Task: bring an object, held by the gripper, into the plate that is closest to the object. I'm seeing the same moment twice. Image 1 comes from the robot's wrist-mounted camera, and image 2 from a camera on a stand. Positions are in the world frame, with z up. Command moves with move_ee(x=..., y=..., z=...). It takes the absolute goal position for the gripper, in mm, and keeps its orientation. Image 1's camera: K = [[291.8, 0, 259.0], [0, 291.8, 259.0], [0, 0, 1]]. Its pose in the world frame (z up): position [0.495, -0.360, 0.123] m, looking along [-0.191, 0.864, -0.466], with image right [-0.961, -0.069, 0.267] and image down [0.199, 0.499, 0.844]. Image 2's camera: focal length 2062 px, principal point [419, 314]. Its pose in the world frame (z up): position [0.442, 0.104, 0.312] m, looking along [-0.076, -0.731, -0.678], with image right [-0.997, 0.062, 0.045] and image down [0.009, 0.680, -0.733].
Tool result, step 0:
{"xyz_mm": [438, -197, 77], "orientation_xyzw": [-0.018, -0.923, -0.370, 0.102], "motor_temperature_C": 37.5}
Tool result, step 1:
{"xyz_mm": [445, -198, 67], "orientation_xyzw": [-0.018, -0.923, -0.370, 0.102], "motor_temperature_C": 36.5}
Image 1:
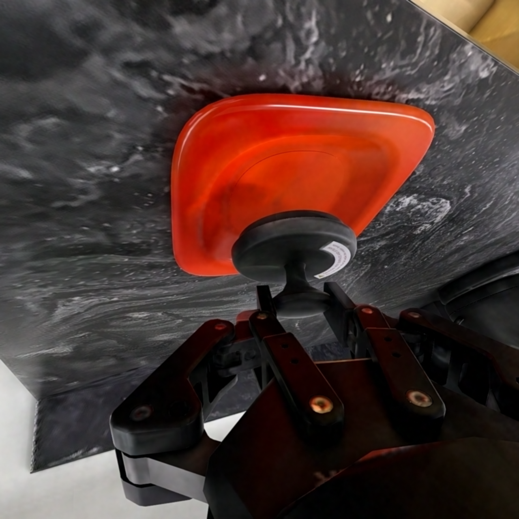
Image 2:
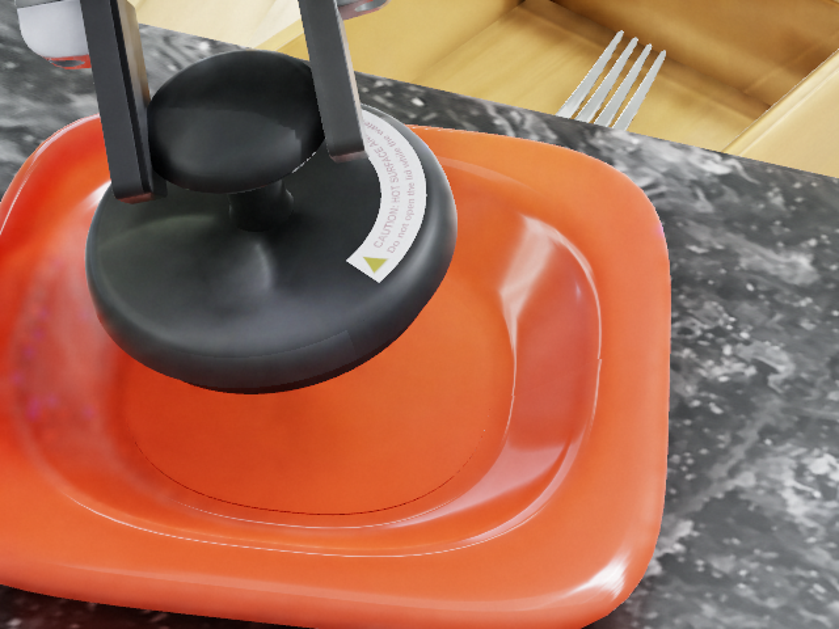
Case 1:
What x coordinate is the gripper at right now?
445 mm
